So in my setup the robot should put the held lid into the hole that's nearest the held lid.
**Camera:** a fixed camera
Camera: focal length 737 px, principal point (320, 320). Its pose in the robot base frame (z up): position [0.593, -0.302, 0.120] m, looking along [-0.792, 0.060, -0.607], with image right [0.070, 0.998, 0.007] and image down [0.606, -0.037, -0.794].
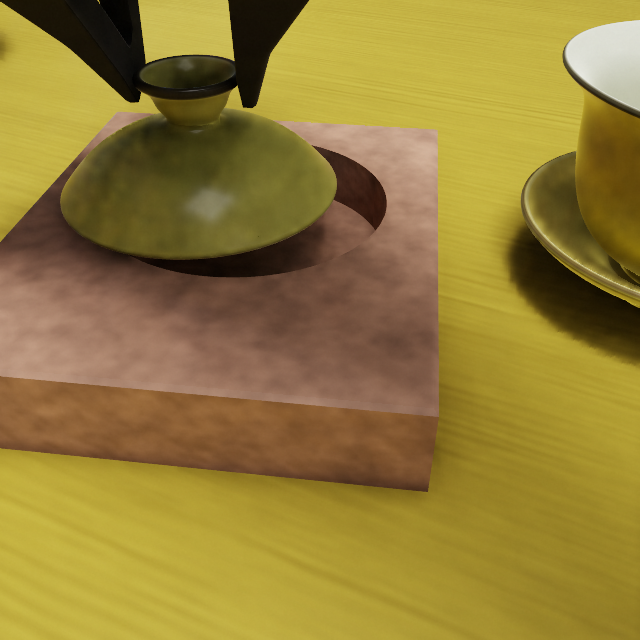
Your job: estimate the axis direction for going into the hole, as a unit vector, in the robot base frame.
[0.00, 0.00, -1.00]

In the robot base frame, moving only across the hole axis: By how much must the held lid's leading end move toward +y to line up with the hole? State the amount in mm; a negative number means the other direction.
11.9

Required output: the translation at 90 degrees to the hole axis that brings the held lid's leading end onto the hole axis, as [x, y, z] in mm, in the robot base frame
[4.0, 11.9, 0.0]

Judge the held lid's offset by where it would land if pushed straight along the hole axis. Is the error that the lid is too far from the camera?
Yes

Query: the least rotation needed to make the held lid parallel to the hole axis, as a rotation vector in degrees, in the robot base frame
[-1, 0, 0]

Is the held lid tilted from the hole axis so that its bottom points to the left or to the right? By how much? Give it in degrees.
Right, 0.8 deg
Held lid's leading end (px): (201, 188)
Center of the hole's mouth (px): (244, 197)
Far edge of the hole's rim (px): (236, 139)
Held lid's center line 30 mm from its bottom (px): (189, 82)
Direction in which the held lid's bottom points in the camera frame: [0.01, 0.80, 0.60]
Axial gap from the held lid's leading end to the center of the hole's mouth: 1.1 mm
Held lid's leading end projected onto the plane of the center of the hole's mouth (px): (202, 191)
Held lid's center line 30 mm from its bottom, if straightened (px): (191, 82)
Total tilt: 0.9 deg
